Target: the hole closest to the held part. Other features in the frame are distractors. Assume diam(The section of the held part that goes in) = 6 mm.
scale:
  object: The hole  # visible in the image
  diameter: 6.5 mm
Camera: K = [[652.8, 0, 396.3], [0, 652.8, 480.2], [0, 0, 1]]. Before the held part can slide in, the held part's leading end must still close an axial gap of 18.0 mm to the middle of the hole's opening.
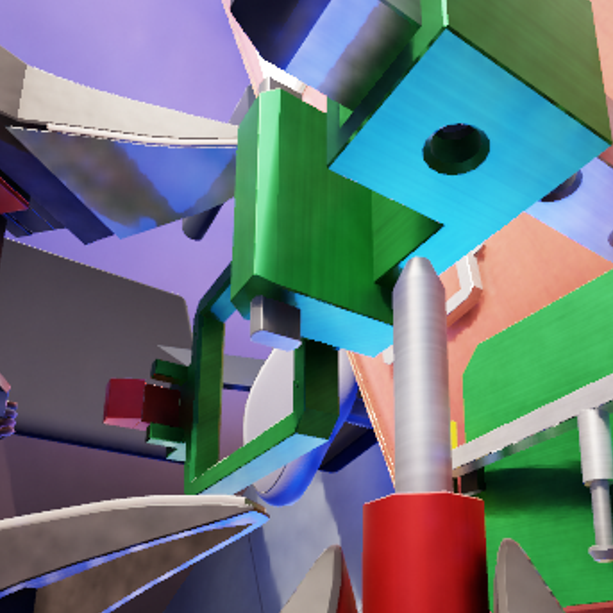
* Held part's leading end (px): x=418, y=262
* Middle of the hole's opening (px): x=455, y=149
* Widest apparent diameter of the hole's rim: 56 px
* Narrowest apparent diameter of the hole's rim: 41 px
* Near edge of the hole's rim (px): x=455, y=127
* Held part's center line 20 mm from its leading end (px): x=422, y=424
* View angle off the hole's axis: 47°
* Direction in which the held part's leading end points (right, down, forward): [-0.01, -0.96, 0.29]
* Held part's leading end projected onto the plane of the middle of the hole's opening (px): x=411, y=134
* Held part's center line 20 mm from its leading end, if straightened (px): x=427, y=425
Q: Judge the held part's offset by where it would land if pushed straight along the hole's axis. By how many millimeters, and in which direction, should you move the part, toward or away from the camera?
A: 3.1 mm away from the camera
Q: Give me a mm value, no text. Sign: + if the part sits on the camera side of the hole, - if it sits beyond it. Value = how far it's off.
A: 3.1
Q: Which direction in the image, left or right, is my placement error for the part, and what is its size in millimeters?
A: Left, 5.3 mm
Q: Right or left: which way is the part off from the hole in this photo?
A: It's off to the left.
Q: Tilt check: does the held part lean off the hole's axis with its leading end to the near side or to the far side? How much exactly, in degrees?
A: 1° to the far side
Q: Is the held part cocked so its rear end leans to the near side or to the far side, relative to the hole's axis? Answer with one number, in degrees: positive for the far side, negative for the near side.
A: -1
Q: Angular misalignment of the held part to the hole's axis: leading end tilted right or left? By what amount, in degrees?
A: 1° right
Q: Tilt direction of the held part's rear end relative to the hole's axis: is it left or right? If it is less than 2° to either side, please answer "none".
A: none
